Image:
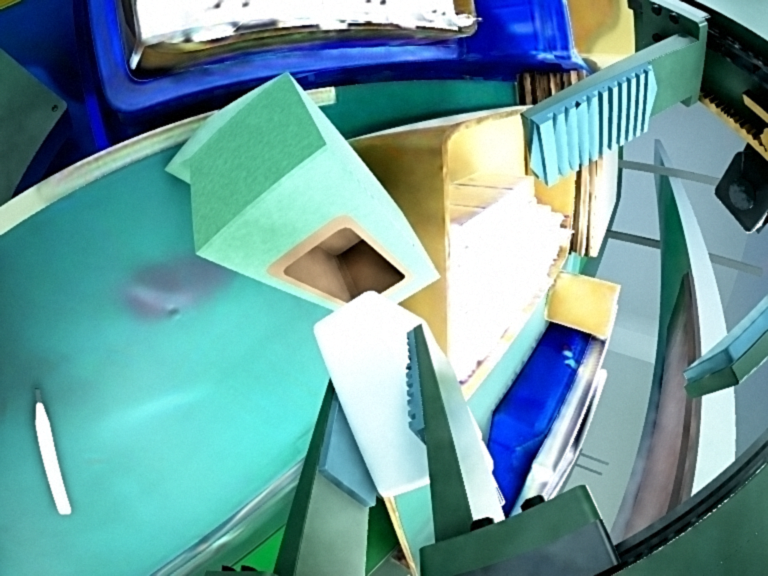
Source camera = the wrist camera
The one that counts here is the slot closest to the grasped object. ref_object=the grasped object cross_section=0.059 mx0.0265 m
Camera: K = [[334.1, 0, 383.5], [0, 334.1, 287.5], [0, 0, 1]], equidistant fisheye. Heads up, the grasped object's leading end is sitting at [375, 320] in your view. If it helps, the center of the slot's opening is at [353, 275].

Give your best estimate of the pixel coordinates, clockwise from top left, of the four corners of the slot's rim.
[279, 272], [346, 224], [407, 277], [357, 307]
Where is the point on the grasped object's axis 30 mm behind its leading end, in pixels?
[405, 387]
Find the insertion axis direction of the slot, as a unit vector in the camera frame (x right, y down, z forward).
[-0.40, -0.82, 0.41]
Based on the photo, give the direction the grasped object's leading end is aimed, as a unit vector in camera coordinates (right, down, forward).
[-0.39, -0.82, 0.42]
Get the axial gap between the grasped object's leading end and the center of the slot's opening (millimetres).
22 mm
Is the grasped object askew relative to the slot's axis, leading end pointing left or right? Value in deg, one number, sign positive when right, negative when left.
0.4
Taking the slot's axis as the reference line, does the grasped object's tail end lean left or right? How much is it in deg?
Left, 0.4 degrees
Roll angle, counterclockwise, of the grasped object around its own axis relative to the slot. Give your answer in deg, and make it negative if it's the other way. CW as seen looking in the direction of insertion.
0.8
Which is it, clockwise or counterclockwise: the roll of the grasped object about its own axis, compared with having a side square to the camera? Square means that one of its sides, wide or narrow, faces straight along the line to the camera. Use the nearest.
Counterclockwise
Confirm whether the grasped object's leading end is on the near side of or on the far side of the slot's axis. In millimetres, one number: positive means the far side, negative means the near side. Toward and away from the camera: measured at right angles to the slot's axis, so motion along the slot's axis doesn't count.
3
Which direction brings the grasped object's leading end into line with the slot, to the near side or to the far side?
Near side
